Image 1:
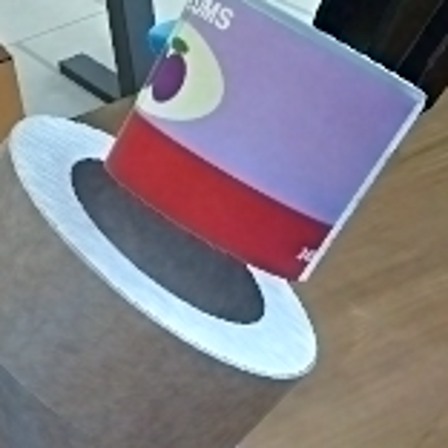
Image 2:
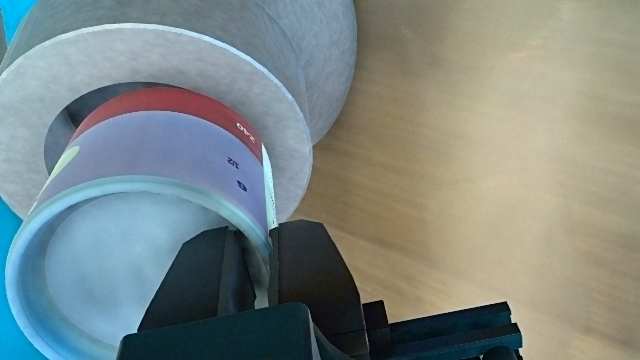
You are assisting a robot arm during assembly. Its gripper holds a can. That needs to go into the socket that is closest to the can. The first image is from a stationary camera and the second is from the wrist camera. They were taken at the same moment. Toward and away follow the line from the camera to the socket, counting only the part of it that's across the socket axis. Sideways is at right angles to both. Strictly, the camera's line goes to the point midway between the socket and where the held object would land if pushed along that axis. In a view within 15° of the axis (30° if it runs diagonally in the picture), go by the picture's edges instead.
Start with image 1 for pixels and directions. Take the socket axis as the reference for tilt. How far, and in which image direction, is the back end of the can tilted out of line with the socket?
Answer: 9.0° to the left
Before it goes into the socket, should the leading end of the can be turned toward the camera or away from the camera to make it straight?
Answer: away
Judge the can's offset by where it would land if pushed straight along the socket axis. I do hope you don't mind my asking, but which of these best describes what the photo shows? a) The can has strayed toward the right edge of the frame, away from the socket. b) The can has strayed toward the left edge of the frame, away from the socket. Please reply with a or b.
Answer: a
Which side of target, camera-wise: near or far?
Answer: Far.
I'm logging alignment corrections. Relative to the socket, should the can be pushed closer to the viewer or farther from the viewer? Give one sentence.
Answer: It should be pushed closer to the viewer.
